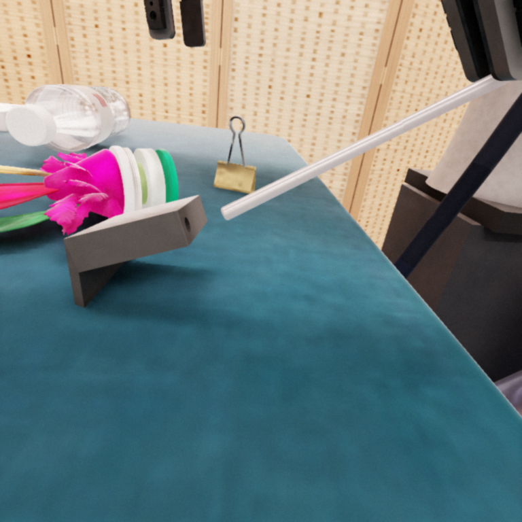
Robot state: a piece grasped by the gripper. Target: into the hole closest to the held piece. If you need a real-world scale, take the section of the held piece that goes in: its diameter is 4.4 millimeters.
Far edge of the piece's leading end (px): [224, 214]
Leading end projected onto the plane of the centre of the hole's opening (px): [181, 225]

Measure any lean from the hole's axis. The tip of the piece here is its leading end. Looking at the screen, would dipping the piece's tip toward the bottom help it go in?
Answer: No

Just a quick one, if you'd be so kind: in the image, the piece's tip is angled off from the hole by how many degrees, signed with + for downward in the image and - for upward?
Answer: +12°
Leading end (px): [223, 214]
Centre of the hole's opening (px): [187, 224]
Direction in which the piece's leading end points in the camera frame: [-0.90, 0.42, 0.10]

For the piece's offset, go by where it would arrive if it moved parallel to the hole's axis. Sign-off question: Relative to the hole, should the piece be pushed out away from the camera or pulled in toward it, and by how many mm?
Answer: Out away from the camera, 7.0 mm
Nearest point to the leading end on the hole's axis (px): [226, 215]
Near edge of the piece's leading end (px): [222, 214]
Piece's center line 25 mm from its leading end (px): [295, 178]
